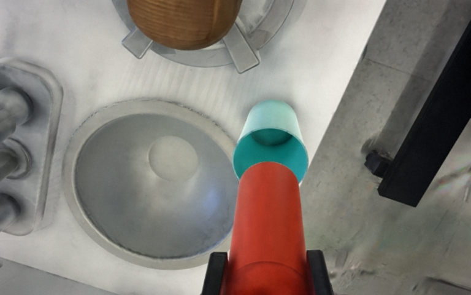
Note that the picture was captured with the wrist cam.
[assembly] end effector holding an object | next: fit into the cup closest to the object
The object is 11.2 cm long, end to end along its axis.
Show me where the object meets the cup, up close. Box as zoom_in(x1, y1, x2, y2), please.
zoom_in(160, 65, 390, 295)
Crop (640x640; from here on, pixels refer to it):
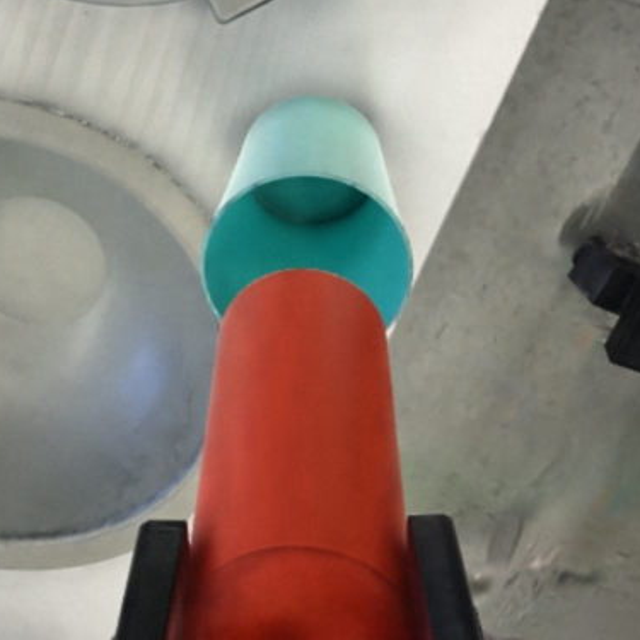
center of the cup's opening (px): (305, 270)
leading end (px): (302, 338)
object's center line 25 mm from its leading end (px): (301, 408)
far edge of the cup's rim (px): (301, 359)
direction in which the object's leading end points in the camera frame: [0.07, -0.45, 0.89]
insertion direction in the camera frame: [0.09, -0.42, 0.90]
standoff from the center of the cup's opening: 32.7 mm
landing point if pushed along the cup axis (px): (306, 266)
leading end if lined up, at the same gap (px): (302, 343)
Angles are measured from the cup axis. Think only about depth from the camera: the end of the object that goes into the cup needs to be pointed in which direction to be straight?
Away from the camera
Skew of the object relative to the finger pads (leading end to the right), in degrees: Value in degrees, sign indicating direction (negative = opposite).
1
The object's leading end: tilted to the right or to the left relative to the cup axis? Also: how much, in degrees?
1° left
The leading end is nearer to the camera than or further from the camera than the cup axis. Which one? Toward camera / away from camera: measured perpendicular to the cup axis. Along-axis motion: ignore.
nearer
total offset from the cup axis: 1.1 mm
